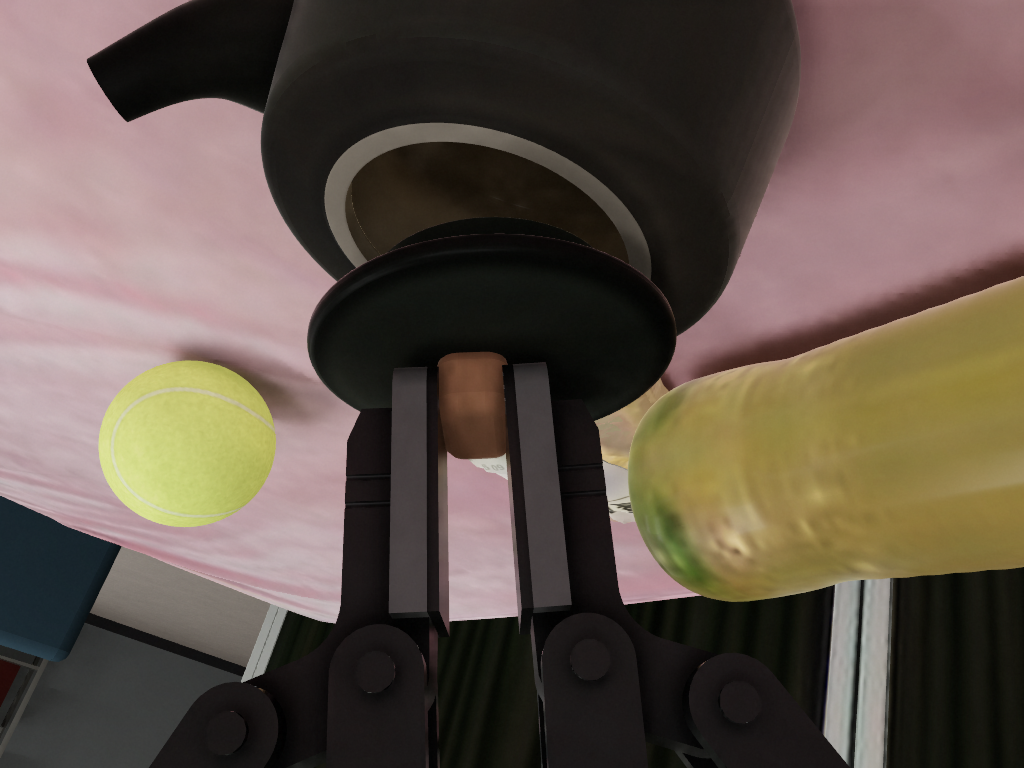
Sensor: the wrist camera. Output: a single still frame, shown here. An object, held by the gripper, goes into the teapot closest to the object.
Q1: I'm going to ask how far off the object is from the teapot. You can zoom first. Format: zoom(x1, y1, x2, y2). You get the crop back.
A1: zoom(250, 0, 780, 530)
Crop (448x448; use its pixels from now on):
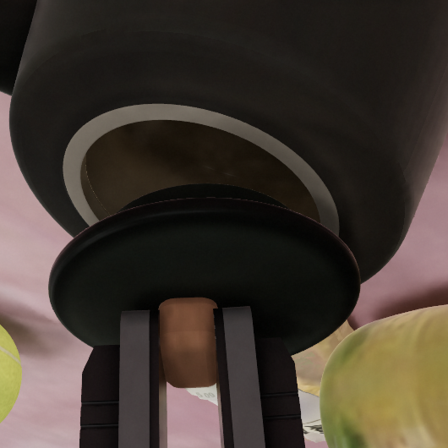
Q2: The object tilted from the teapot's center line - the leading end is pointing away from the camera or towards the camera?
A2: away
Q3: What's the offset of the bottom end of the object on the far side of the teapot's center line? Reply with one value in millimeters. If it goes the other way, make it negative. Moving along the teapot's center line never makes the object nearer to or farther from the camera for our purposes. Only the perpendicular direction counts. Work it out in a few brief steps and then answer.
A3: Leading end at (204, 249), teapot at (198, 212)
Gap along the axis ≈ 7.0 mm
Pushed straight in, it lands at (212, 223)
Its miss has a component of 5.4 px away from the camera
Scale that way ≈ 2.84 px/mm
Offset = 5.4 / 2.84 = 1.9 mm
Answer: +1.9
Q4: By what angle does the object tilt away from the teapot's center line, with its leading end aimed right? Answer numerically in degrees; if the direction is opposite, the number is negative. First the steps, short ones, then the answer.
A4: Leading end at (204, 249)
20 mm back along its center line: (206, 336)
If it were straight, that would be at (177, 333)
The difference has a component of 27.8 px right
At about 5.24 px/mm, that's 27.8 / 5.24 = 5.3 mm
Its tail end leans asin(5.3 / 20) = 15° that way, so its leading end points left
Answer: -15
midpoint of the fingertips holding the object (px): (190, 363)
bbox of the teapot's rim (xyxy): [80, 120, 320, 283]
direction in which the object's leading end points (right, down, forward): [-0.03, -0.87, 0.49]
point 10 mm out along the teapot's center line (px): (185, 251)
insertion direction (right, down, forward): [0.24, -0.85, 0.47]
